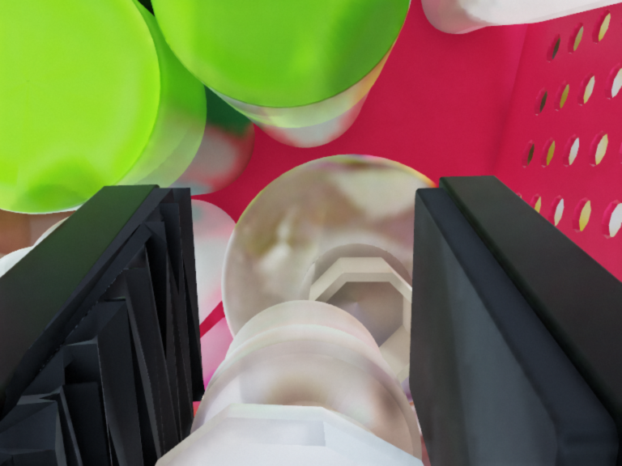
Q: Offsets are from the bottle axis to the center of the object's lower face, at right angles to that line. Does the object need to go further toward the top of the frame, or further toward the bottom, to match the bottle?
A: Further toward the top
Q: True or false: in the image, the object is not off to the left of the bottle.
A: False
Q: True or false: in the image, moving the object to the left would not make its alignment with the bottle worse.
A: False
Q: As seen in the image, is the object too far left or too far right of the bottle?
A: Too far left
